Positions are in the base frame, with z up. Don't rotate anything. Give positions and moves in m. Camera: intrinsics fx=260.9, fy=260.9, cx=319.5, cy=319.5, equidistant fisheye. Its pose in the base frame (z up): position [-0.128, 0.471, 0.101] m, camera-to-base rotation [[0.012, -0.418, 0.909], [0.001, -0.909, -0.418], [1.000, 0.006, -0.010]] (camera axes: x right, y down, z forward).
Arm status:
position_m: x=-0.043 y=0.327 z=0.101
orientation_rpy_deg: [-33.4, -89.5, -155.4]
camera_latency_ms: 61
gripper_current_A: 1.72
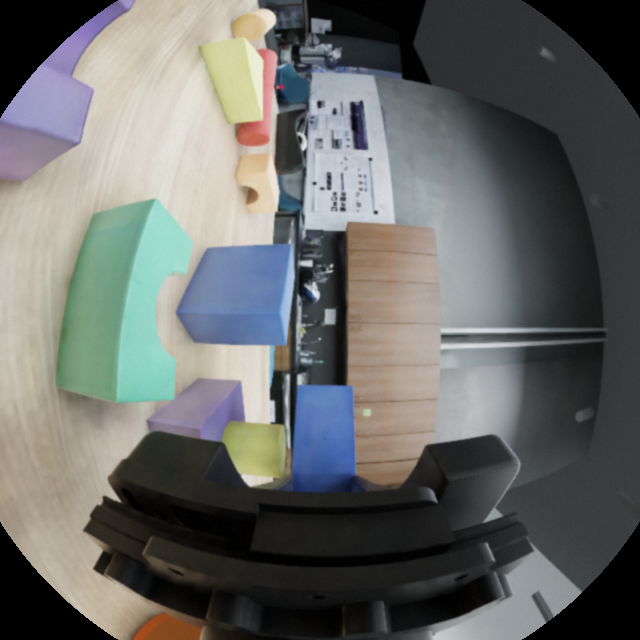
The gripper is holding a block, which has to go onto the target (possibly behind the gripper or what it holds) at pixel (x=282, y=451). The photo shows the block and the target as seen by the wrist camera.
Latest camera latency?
61 ms
